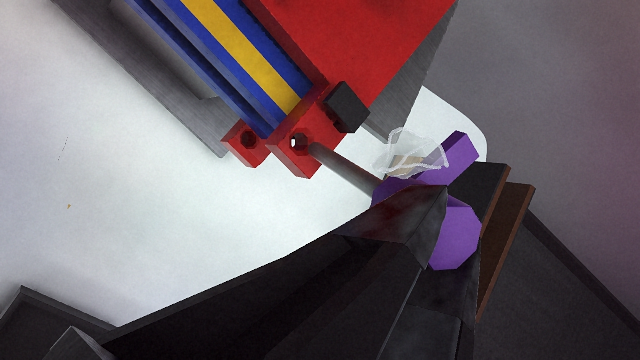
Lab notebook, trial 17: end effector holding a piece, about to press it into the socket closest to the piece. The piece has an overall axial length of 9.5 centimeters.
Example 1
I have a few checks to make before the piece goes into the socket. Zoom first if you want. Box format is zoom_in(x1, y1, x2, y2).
zoom_in(270, 100, 370, 200)
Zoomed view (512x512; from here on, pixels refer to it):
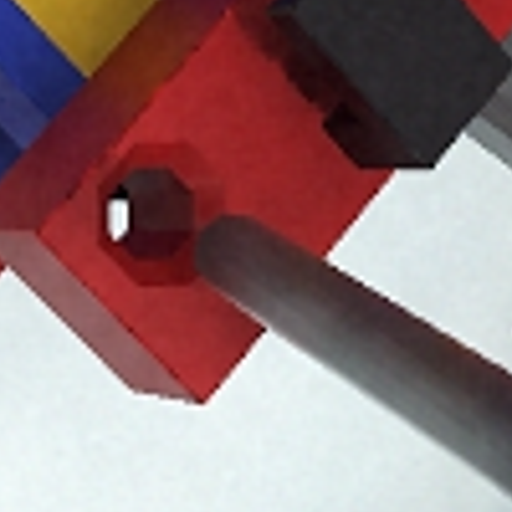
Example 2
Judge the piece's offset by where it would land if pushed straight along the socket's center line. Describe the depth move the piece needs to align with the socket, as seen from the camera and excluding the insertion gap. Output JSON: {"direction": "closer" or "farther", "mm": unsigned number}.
{"direction": "closer", "mm": 4.0}
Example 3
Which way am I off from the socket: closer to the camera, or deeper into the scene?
Deeper into the scene.
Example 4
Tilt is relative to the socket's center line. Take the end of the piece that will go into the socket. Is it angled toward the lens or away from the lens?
Away from the lens
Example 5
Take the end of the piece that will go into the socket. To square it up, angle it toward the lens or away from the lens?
Toward the lens
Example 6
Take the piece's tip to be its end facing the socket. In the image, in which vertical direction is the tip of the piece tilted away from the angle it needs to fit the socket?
Up
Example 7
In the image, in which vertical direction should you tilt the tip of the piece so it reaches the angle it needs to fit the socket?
Down
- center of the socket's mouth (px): (163, 214)
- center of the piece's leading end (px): (209, 238)
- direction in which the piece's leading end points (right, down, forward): [-0.36, -0.29, 0.89]
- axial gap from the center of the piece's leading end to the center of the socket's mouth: 0.6 mm
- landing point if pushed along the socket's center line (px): (206, 237)
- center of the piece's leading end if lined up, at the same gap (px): (166, 214)
